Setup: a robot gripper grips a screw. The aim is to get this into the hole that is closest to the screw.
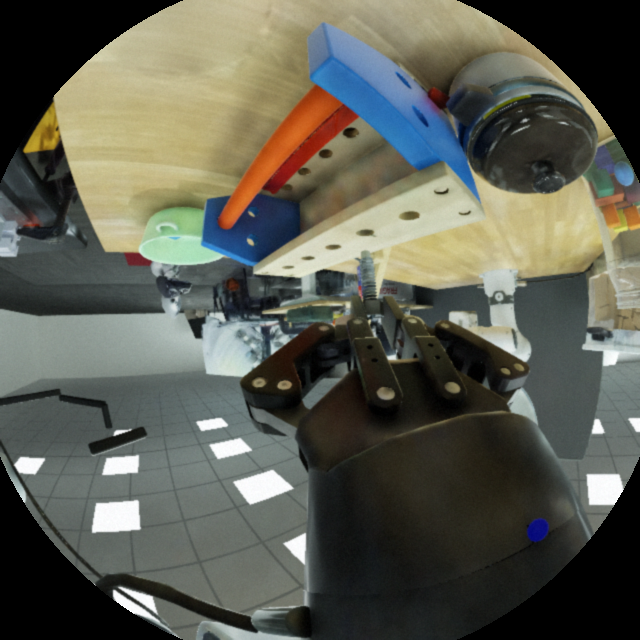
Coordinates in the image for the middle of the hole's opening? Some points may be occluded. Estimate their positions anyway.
(365, 233)
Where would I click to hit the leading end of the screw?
(365, 252)
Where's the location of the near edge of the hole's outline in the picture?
(364, 229)
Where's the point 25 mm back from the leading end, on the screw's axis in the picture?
(368, 282)
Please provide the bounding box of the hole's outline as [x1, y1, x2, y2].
[355, 229, 374, 236]
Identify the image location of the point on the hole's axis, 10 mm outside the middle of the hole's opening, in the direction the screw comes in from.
(366, 245)
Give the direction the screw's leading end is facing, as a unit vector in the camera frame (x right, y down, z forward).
[-0.03, -0.98, 0.20]
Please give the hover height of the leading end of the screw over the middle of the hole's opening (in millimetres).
14
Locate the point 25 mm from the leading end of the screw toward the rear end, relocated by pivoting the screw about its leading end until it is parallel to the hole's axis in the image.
(367, 283)
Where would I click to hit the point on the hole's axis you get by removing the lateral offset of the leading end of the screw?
(366, 250)
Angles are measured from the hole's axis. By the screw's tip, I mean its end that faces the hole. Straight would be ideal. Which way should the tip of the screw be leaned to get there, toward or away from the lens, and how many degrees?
Toward the lens, 10°
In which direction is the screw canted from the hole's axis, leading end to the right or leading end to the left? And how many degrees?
1° left
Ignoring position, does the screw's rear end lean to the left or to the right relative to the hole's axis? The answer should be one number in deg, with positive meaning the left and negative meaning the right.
-1
